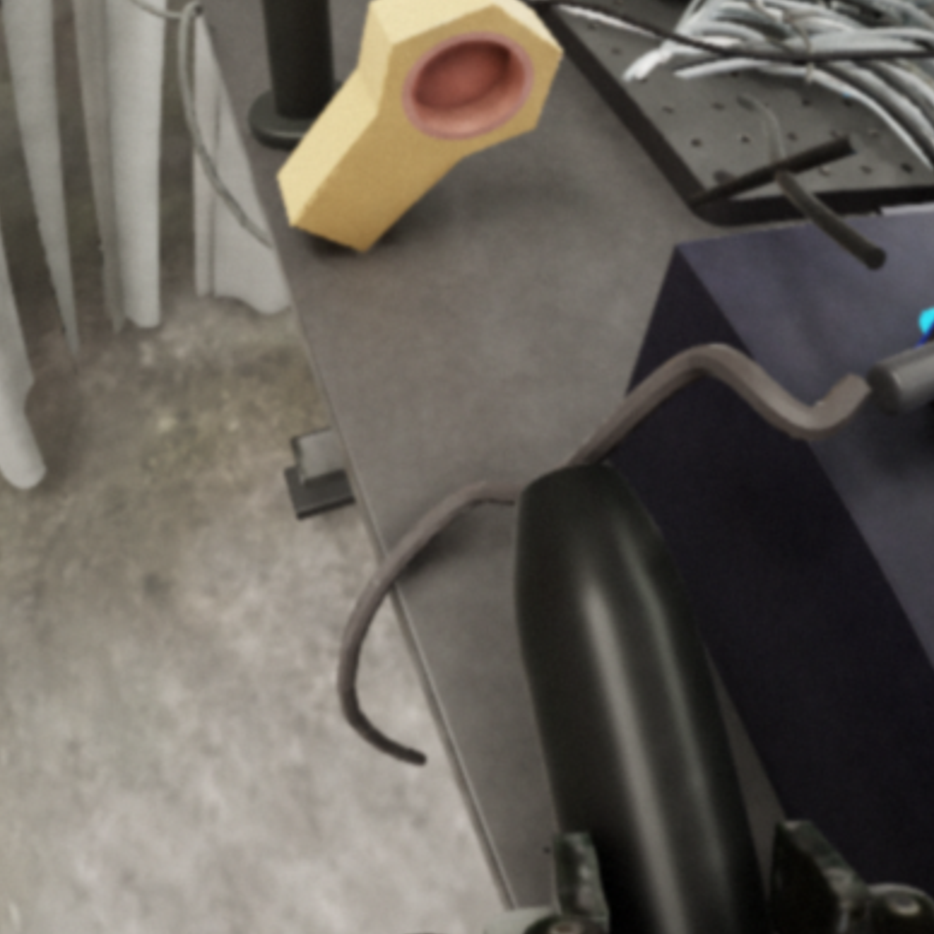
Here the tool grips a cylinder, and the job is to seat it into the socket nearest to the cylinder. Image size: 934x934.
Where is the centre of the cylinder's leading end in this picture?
[568, 486]

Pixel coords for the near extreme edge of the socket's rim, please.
[448, 46]

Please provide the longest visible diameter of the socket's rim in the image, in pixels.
117

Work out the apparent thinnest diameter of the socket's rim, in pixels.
87

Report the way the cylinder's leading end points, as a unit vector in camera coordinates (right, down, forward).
[-0.20, -0.94, 0.27]

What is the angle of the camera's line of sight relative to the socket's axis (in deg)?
38

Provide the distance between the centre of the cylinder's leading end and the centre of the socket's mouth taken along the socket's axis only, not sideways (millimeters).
148

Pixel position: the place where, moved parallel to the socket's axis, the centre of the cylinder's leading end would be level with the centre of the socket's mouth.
[405, 111]

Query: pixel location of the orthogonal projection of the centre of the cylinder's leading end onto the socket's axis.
[655, 453]

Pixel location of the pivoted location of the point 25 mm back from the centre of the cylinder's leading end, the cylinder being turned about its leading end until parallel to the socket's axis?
[607, 582]

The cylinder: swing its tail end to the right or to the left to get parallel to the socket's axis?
right

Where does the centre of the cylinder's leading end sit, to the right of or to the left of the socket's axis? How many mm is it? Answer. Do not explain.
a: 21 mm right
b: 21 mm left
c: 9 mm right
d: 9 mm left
b

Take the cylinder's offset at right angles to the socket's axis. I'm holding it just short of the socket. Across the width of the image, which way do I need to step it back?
To the right.
